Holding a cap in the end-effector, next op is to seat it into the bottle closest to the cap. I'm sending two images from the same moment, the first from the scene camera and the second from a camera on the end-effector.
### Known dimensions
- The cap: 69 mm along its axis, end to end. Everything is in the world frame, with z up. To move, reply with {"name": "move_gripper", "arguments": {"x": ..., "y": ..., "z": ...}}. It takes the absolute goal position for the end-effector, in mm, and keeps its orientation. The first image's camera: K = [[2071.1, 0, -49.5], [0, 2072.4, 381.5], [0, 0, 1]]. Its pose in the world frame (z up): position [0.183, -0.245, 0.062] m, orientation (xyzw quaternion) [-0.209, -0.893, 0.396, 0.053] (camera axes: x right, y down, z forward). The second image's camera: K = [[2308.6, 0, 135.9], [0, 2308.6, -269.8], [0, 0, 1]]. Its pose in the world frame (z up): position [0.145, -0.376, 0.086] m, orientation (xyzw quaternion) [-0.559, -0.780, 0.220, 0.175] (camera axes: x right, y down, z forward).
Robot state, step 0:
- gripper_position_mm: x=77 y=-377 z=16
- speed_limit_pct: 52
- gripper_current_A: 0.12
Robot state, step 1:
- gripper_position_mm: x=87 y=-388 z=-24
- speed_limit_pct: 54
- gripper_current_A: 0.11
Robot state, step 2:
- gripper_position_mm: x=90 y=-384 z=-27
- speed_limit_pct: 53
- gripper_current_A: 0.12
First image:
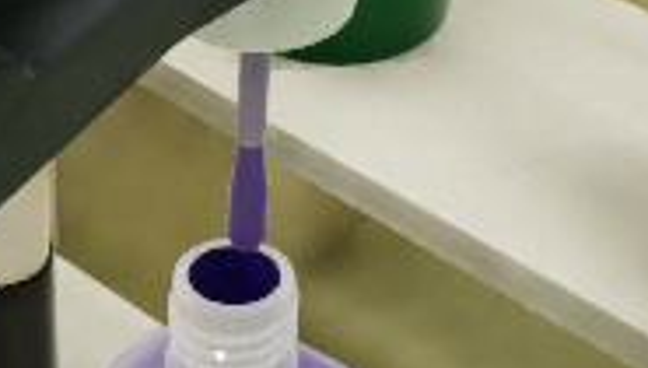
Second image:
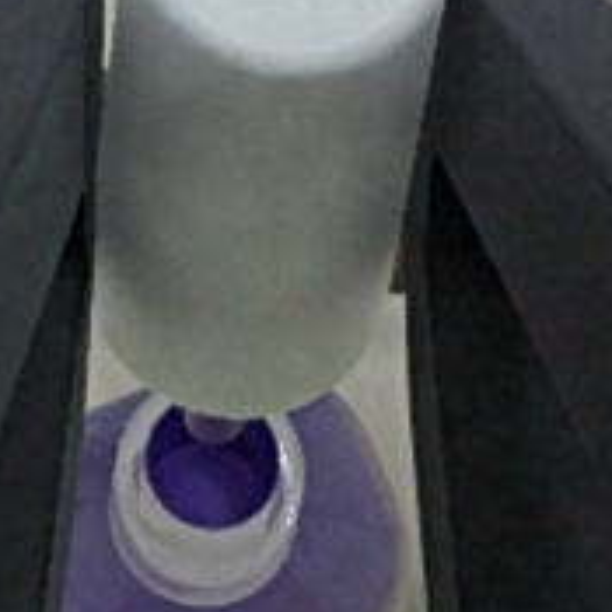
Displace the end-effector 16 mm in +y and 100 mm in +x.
{"name": "move_gripper", "arguments": {"x": 190, "y": -368, "z": -27}}
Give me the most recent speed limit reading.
53%
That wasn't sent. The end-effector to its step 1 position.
{"name": "move_gripper", "arguments": {"x": 87, "y": -388, "z": -24}}
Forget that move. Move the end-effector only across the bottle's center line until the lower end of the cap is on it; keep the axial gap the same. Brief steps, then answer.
Now at x=90 y=-384 z=-27
Move by x=2 y=1 z=0
x: 90 + 2 = 92
y: -384 + 1 = -383
z: -27 + 0 = -27
So: {"name": "move_gripper", "arguments": {"x": 92, "y": -383, "z": -27}}
